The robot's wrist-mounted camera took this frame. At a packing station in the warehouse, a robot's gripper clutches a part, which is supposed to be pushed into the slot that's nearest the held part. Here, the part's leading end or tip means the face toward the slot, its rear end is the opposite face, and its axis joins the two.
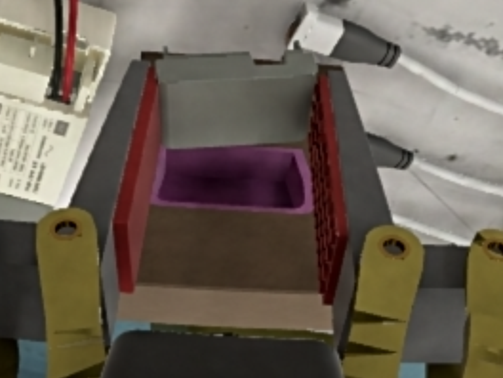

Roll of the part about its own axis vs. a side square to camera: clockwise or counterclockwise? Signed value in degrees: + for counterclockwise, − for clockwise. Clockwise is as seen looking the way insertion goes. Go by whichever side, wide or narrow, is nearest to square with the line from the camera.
8

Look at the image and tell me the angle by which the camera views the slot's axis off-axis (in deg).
39

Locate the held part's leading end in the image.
[231, 122]

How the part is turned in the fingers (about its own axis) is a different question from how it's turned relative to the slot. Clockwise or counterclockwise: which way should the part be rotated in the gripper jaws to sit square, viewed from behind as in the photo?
Clockwise

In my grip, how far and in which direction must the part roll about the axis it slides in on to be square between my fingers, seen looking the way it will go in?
8° clockwise

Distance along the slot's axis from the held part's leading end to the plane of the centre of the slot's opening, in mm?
23.1 mm

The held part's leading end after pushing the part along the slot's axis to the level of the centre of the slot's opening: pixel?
[223, 174]

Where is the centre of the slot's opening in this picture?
[230, 175]

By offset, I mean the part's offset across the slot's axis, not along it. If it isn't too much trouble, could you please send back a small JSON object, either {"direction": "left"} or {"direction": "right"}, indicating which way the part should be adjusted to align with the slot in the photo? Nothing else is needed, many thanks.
{"direction": "right"}

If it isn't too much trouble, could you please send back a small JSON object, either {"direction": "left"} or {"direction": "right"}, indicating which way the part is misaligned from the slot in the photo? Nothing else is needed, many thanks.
{"direction": "left"}

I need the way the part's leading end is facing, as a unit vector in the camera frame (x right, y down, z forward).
[0.00, 0.66, 0.75]

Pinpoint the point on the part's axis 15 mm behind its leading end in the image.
[233, 83]

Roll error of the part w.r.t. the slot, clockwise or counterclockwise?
counterclockwise

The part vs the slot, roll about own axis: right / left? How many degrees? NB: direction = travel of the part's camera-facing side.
6° right

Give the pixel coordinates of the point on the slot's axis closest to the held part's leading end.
[239, 123]
